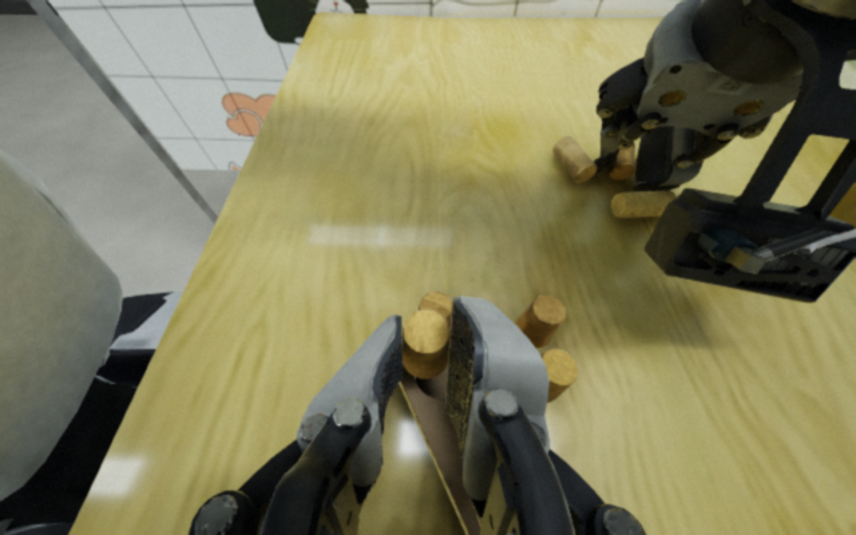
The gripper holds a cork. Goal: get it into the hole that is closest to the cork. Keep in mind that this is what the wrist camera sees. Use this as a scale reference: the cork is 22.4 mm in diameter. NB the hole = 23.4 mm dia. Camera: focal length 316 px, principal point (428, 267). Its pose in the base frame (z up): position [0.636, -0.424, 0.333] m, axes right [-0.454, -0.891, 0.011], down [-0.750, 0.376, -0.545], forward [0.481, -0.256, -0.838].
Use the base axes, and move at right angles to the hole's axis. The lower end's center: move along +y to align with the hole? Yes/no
no

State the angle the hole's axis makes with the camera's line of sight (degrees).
15

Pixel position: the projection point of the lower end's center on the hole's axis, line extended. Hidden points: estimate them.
(439, 365)

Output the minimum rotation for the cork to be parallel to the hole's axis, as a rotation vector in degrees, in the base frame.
[0, 1, 0]

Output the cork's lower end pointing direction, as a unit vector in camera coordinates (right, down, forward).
[-0.02, 0.53, 0.85]

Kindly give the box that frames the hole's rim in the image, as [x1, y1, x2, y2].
[414, 348, 463, 398]

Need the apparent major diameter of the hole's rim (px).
50

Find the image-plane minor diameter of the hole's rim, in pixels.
48

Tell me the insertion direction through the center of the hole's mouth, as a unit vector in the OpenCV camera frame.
[-0.01, 0.54, 0.84]

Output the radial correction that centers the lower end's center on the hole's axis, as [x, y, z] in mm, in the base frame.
[-7.7, -3.4, 0.0]

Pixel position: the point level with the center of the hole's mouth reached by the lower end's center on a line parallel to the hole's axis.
(425, 361)

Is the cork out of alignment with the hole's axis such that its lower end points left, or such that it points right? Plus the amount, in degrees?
1 degree left

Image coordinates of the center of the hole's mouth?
(438, 372)

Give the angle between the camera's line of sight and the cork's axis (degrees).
16

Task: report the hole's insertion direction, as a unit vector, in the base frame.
[0.00, 0.00, -1.00]

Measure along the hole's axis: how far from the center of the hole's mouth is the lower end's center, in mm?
Unclear when looking along the axis: about 5 to 22 mm. A look from the side would help.

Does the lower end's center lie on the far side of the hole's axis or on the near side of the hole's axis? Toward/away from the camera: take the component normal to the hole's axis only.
far side

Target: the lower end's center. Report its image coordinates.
(425, 354)

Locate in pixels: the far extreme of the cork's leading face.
(427, 330)

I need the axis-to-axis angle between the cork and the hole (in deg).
1
